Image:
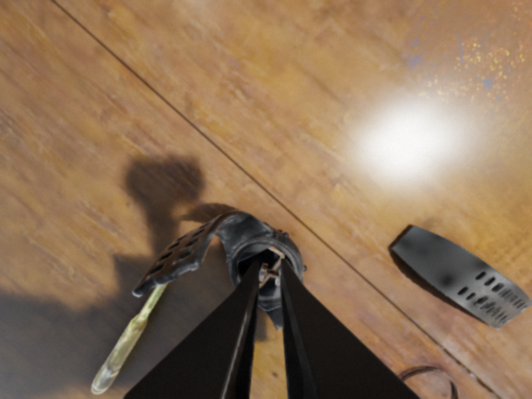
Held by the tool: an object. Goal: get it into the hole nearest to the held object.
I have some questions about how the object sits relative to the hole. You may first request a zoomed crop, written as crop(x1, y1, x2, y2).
crop(210, 210, 330, 330)
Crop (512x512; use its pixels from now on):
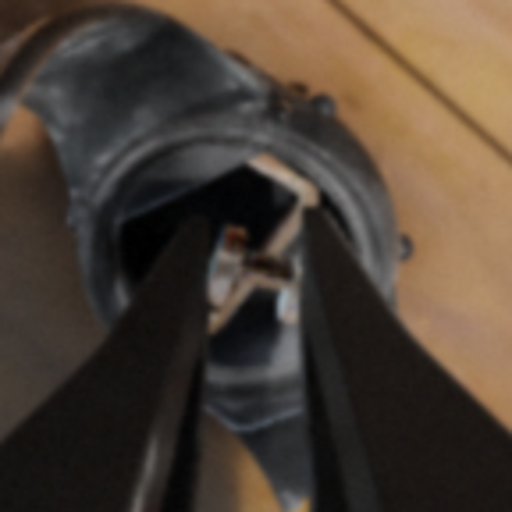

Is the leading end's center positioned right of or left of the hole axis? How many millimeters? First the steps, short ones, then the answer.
Leading end at [261, 264], hole at [230, 265]
Gap along the axis ≈ 3.5 mm
Pushed straight in, it lands at [264, 250]
Its miss has a component of 30.2 px right
Scale that way ≈ 7.04 px/mm
Offset = 30.2 / 7.04 = 4.3 mm
Answer: Right, 4.3 mm

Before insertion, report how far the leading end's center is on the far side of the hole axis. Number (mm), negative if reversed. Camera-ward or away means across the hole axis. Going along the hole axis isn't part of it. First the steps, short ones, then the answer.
Leading end at [261, 264], hole at [230, 265]
Gap along the axis ≈ 3.5 mm
Pushed straight in, it lands at [264, 250]
Its miss has a component of 22.6 px towards the camera
Scale that way ≈ 6.36 px/mm
Offset = 22.6 / 6.36 = 3.6 mm
Answer: -3.6

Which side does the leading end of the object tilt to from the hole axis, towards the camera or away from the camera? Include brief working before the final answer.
If it were straight, the object would be seen about 32° from end-on
It's seen about 53° from end-on
Its back end leans 53 - 32 = 21° away from the camera, so its leading end points towards the camera
Answer: Towards
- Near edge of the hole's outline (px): [252, 150]
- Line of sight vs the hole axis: 33°
